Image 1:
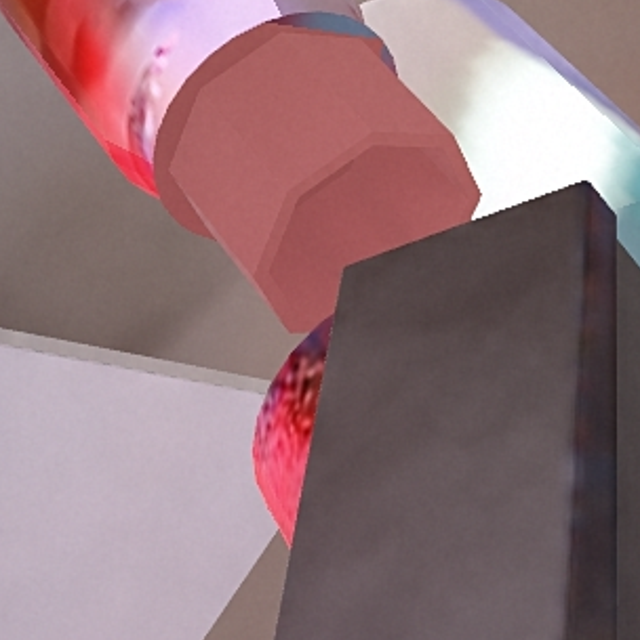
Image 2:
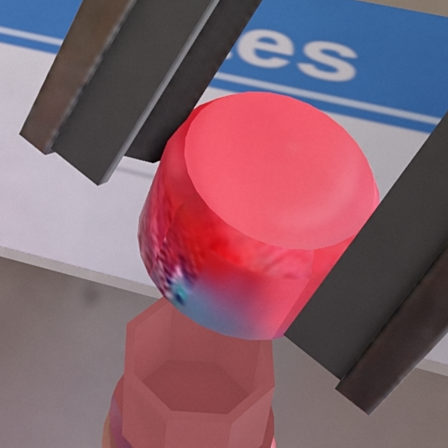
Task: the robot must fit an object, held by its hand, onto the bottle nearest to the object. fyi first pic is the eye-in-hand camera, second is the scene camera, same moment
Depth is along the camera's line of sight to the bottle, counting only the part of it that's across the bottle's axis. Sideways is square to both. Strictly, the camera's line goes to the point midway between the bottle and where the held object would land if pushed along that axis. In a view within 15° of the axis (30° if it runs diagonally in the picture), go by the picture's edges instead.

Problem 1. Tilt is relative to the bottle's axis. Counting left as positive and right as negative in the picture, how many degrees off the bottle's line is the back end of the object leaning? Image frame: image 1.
3°
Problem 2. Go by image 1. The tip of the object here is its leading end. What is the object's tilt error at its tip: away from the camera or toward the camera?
The tip is off by 11° away from the camera.
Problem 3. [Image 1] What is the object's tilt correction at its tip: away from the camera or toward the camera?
The tip needs 11° toward the camera.
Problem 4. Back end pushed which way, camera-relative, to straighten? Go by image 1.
Away from the camera.
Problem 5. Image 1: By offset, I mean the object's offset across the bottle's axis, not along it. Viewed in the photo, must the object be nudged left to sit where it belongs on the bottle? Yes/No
No
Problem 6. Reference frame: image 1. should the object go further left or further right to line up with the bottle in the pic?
further right
